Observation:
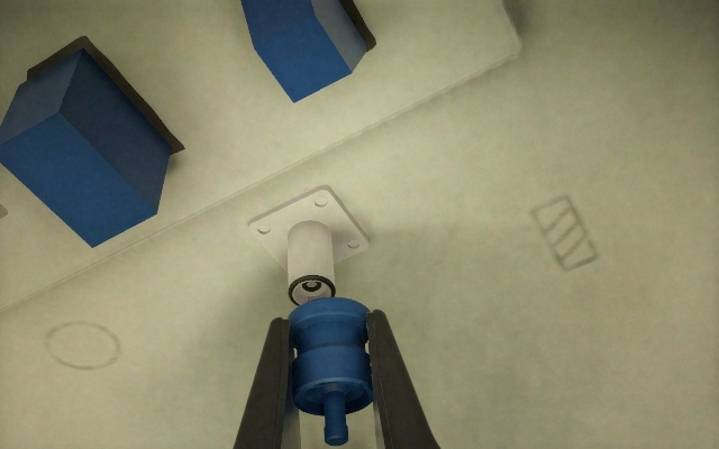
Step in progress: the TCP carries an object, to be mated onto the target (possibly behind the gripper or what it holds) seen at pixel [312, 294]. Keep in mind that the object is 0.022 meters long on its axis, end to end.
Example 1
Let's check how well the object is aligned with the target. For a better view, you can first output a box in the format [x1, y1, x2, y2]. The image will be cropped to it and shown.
[200, 179, 470, 449]
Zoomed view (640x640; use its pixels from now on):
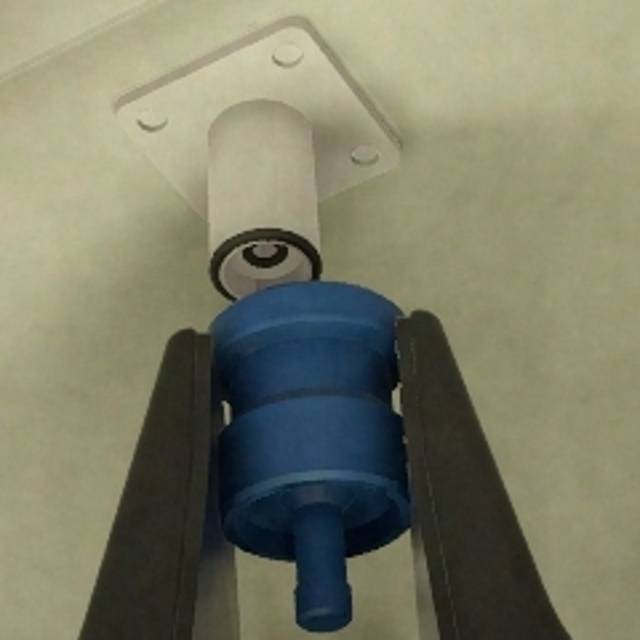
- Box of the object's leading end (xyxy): [203, 275, 408, 382]
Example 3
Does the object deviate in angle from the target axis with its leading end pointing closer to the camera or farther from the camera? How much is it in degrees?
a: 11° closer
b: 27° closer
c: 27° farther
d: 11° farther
a
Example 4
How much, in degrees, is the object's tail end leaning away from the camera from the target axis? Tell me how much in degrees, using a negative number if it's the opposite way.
11
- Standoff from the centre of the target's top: 6.4 mm
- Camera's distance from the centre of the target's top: 14.8 cm
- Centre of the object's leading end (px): (306, 331)
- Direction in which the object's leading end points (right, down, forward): [-0.08, -0.79, 0.61]
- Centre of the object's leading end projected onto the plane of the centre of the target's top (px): (302, 267)
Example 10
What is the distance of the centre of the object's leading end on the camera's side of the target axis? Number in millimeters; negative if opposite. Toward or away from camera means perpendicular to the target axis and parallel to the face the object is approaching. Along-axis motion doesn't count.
0.4
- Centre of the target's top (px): (265, 273)
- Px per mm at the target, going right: 13.5
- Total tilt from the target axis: 11°
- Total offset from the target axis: 2.8 mm
